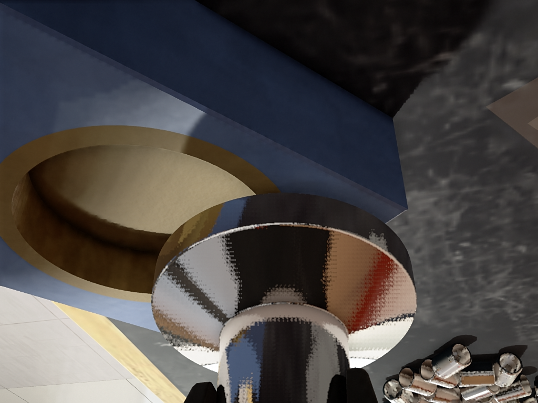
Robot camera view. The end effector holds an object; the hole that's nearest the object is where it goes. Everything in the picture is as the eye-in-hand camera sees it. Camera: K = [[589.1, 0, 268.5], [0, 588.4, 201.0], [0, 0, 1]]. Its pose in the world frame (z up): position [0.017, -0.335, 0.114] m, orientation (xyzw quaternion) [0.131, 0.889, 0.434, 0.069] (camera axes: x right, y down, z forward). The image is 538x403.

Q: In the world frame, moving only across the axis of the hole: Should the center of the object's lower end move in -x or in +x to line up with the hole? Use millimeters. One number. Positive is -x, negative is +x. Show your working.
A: Move right ≈ -32.9 mm, along [-0.91, 0.41, 0.00]
Move away from the camera ≈ 8.0 mm, along [0.41, 0.91, 0.00]
x: -32.9 × -0.91 + 8.0 × 0.41 = 33.2 mm
Answer: -33.2
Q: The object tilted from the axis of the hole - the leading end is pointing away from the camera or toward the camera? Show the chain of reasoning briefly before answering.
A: Leading end at (283, 285)
20 mm back along its center line: (283, 365)
If it were straight, that would be at (283, 372)
The difference has a component of 6.1 px toward the camera
At about 2.06 px/mm, that's 6.1 / 2.06 = 3.0 mm
Its back end leans asin(3.0 / 20) = 9° that way, so its leading end points away from the camera
Answer: away
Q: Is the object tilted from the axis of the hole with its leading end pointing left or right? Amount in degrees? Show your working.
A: Leading end at (283, 285)
20 mm back along its center line: (283, 365)
If it were straight, that would be at (283, 372)
The difference has a component of 2.0 px left
At about 4.97 px/mm, that's 2.0 / 4.97 = 0.4 mm
Its back end leans asin(0.4 / 20) = 1° that way, so its leading end points right
Answer: right, 1 deg
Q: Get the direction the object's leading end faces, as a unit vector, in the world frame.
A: [0.04, 0.14, -0.99]
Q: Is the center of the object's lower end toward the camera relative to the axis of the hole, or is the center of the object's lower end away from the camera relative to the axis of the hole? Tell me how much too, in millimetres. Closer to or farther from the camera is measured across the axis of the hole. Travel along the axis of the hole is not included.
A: toward, 8.0 mm
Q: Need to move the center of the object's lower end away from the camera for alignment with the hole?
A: yes
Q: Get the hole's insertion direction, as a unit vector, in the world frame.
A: [0.00, 0.00, -1.00]
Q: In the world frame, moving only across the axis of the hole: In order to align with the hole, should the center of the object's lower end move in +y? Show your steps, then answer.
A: Move right ≈ -32.9 mm, along [-0.91, 0.41, 0.00]
Move away from the camera ≈ 8.0 mm, along [0.41, 0.91, 0.00]
y: -32.9 × 0.41 + 8.0 × 0.91 = -6.2 mm
Answer: no
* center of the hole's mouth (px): (145, 232)
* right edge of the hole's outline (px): (271, 241)
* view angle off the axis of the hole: 56 deg
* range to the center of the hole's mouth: 14.8 cm
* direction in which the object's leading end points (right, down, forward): [0.01, -0.69, 0.73]
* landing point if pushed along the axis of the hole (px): (282, 223)
